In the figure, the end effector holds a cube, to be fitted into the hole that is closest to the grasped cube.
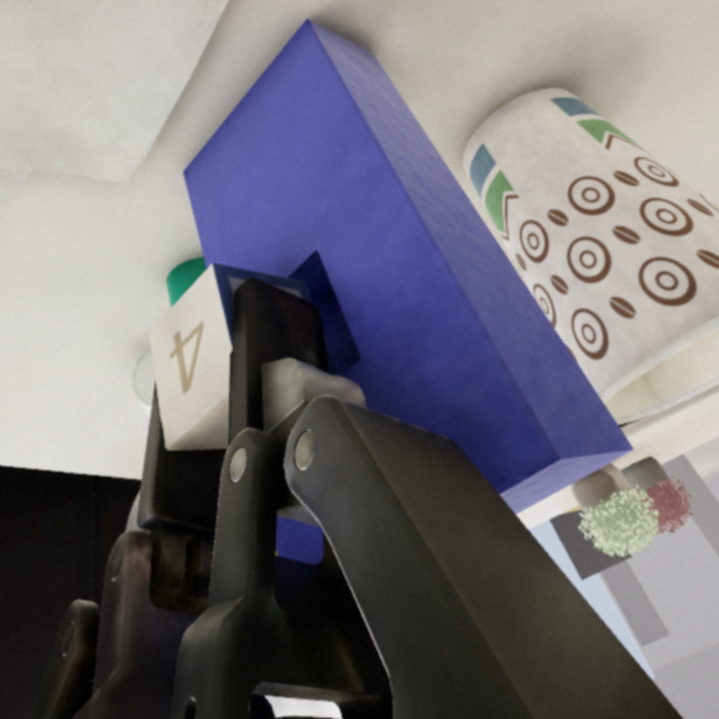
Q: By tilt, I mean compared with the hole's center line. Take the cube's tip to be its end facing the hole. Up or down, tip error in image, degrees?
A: Down 1.5°
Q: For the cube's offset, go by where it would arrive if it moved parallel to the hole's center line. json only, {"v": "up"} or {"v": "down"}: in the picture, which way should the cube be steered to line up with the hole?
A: {"v": "up"}
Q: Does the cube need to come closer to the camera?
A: Yes.
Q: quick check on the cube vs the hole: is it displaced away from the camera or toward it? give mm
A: away from the camera, 2.8 mm
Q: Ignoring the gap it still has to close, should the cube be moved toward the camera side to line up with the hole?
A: Yes
